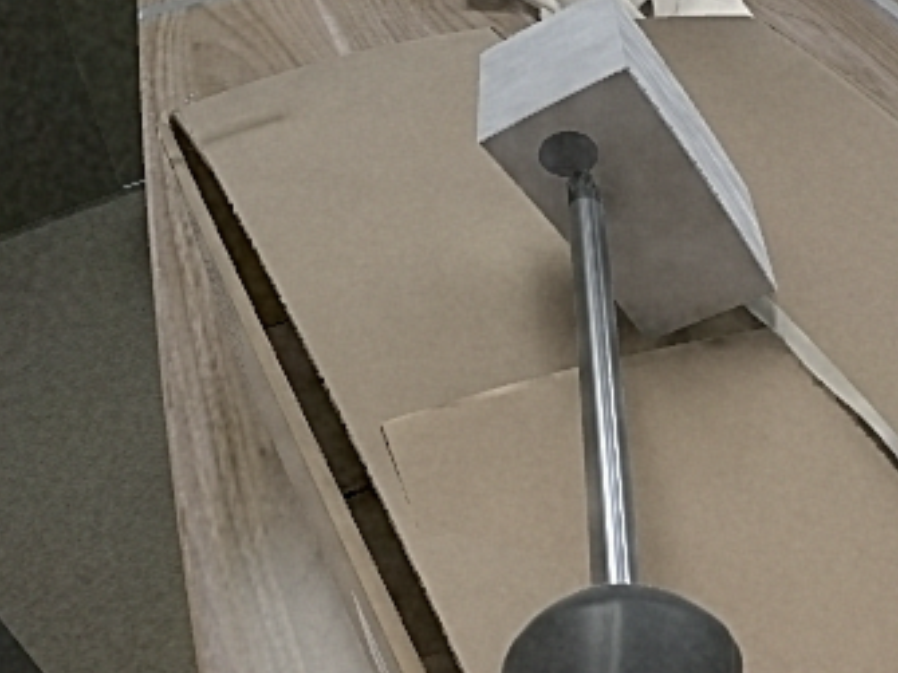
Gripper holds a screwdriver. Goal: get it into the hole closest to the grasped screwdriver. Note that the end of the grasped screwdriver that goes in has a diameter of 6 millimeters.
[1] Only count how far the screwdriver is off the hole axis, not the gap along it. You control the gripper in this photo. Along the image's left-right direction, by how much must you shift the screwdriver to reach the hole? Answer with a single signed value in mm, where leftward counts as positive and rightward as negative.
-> +2.0 mm
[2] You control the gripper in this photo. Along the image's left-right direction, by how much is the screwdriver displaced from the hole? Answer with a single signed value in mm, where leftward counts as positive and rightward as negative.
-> -2.0 mm
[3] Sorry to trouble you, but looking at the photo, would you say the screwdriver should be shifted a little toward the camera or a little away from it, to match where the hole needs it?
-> toward
